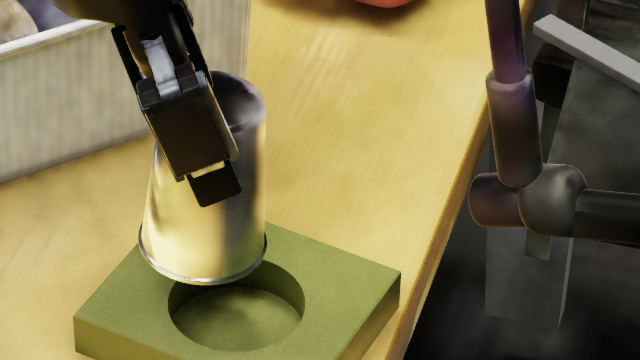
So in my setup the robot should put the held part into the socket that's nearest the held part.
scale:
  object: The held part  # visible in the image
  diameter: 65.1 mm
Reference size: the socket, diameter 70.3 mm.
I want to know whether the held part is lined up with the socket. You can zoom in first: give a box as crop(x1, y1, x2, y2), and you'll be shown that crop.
crop(0, 0, 360, 360)
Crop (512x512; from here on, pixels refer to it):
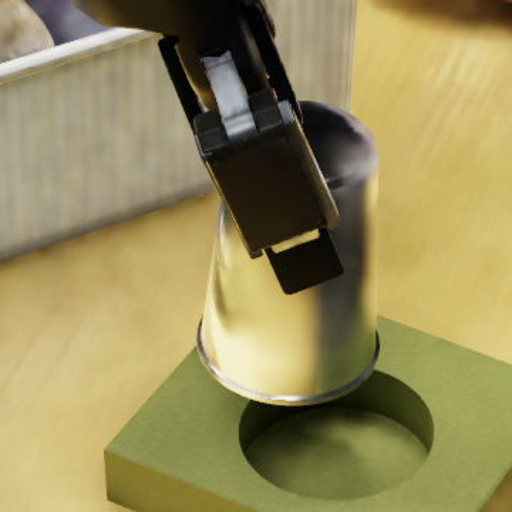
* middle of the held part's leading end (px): (288, 343)
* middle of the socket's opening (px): (336, 430)
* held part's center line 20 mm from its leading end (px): (291, 301)
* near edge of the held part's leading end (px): (288, 405)
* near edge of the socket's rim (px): (337, 500)
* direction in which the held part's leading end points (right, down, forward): [-0.10, 0.76, 0.64]
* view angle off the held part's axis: 48 deg
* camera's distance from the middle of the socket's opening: 113.5 cm
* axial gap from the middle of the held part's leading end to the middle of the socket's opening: 31.3 mm
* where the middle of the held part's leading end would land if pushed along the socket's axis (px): (289, 407)

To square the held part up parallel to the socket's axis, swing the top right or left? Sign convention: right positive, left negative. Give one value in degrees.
-4

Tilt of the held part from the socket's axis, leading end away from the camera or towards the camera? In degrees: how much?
towards, 1 deg

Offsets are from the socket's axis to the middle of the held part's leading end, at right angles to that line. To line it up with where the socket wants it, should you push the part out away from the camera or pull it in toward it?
Pull in

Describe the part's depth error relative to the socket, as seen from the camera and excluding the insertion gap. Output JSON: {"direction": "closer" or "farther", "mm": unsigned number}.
{"direction": "farther", "mm": 12.4}
